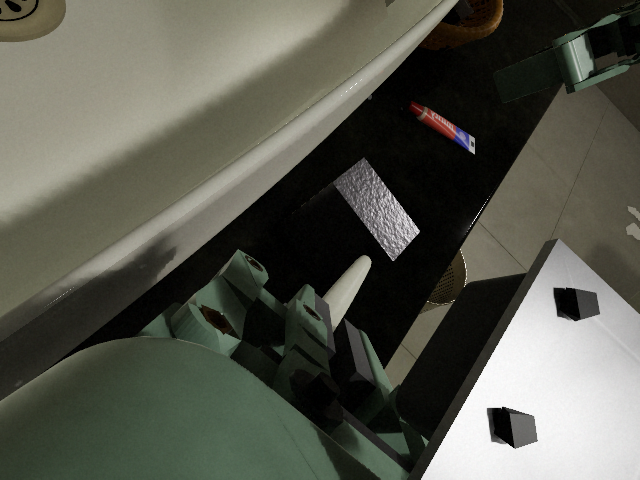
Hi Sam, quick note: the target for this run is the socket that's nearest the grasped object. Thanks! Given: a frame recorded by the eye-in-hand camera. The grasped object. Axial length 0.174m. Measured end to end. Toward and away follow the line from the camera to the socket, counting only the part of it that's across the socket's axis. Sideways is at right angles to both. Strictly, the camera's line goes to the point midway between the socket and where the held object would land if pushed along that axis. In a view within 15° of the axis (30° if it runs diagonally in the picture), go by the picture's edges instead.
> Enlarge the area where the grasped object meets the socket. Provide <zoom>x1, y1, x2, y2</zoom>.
<zoom>290, 210, 410, 330</zoom>
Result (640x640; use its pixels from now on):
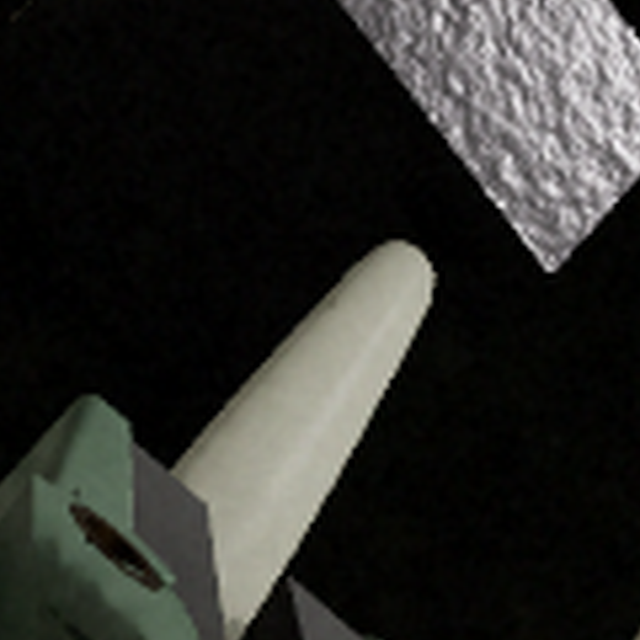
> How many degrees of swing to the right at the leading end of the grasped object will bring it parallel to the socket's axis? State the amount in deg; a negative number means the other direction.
5.7
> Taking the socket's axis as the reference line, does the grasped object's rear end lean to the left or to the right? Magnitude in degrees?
Right, 5.7 deg
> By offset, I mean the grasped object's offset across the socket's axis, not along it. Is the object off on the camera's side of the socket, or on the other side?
the camera's side
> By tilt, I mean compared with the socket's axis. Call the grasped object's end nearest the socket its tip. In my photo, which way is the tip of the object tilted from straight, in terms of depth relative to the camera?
Away from the camera
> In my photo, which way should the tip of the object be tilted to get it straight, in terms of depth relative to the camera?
Toward the camera
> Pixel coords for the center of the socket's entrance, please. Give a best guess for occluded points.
(433, 219)
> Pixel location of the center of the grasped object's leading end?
(416, 253)
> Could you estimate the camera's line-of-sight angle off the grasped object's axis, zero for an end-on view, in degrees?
44.1 deg
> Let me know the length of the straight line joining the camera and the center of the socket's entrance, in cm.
22.5 cm
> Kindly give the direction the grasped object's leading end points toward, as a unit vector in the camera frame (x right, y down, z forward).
[0.48, -0.54, 0.69]
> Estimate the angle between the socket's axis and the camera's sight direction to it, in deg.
50.9 deg
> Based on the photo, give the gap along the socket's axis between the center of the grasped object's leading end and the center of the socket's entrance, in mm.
9 mm
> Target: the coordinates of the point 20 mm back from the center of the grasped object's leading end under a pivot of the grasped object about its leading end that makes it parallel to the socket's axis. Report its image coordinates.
(292, 383)
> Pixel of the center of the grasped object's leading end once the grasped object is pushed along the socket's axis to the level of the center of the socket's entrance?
(467, 199)
